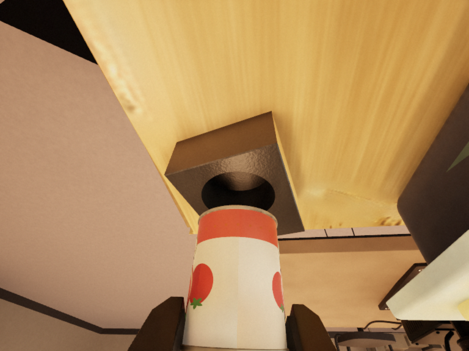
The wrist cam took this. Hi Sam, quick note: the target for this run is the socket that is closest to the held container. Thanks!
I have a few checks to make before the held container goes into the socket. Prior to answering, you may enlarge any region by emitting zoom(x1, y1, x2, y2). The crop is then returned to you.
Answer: zoom(110, 61, 400, 351)
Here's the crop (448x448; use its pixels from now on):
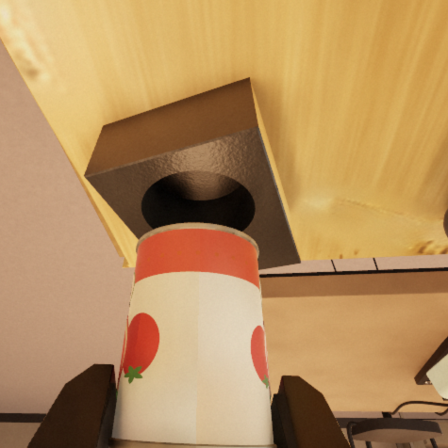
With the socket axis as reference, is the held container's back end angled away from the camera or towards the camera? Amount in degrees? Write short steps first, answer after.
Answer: If it were straight, the held container would be seen about 57° from end-on
It's seen about 66° from end-on
Its back end leans 66 - 57 = 9° away from the camera, so its leading end points towards the camera
Answer: 9 degrees away
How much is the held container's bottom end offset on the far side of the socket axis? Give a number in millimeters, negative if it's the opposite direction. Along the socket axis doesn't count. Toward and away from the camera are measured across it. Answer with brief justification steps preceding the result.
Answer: Leading end at [197, 250], socket at [197, 211]
Gap along the axis ≈ 19.4 mm
Pushed straight in, it lands at [198, 211]
Its miss has a component of 0.4 px towards the camera
Scale that way ≈ 1.52 px/mm
Offset = 0.4 / 1.52 = 0.3 mm
Answer: -0.3
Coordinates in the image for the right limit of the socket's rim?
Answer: [254, 213]
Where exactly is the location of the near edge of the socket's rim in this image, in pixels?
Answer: [199, 170]
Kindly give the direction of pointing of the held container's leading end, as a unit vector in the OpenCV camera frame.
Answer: [0.03, -0.80, 0.59]
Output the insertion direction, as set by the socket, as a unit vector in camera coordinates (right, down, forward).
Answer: [0.04, -0.70, 0.71]
